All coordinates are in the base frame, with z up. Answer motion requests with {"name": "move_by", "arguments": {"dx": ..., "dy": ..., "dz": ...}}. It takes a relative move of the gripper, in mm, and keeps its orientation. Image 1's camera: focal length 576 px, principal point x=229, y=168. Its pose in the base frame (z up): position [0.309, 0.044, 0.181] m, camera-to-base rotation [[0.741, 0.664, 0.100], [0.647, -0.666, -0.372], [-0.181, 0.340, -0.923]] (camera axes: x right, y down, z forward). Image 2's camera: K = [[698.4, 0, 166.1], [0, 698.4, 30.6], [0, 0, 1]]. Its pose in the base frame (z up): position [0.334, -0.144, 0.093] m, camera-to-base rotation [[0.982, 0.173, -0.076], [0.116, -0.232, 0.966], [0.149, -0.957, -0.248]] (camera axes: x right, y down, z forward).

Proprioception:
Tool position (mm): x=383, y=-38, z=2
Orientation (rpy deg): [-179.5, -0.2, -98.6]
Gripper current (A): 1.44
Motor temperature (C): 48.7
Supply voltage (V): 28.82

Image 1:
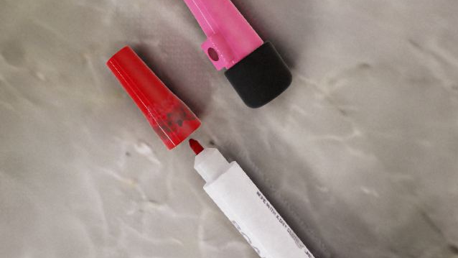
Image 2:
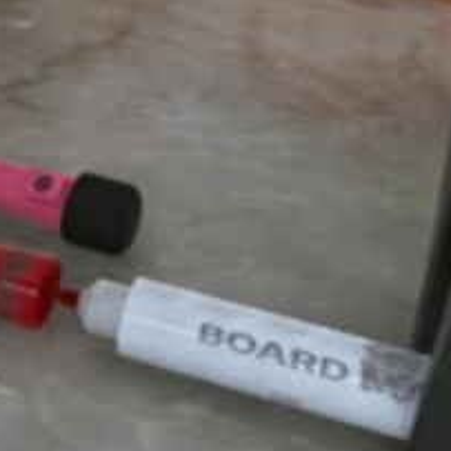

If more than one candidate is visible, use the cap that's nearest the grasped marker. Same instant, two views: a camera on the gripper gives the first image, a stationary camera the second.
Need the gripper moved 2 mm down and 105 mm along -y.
{"name": "move_by", "arguments": {"dx": 0, "dy": -105, "dz": -2}}
